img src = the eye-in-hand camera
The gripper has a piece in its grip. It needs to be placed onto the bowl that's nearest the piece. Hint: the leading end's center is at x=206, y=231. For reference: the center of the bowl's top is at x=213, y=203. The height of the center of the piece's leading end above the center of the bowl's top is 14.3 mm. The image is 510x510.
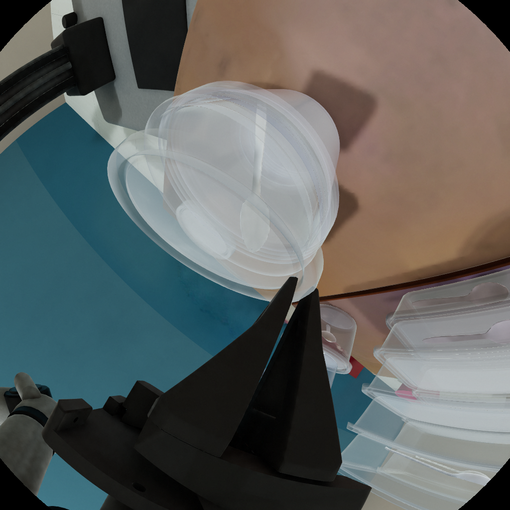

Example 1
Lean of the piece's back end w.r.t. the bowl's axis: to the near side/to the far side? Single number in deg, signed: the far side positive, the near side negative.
-1
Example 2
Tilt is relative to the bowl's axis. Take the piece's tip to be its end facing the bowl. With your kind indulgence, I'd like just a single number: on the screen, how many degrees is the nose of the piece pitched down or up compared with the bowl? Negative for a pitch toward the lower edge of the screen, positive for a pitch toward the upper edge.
+9°
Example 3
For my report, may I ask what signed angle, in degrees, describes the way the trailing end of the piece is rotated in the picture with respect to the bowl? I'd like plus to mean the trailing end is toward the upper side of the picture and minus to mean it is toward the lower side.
-9°
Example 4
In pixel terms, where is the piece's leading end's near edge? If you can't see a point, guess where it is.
x=270, y=178
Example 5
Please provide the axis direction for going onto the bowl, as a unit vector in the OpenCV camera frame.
[0.55, -0.71, 0.43]
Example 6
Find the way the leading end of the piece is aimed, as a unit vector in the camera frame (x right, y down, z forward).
[0.43, -0.81, 0.40]
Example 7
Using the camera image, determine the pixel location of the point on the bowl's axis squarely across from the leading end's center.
x=195, y=221
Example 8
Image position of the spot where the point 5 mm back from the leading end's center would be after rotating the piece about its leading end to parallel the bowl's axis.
x=199, y=238
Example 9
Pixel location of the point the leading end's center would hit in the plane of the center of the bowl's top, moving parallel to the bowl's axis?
x=223, y=214
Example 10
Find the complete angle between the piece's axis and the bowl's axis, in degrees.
9°
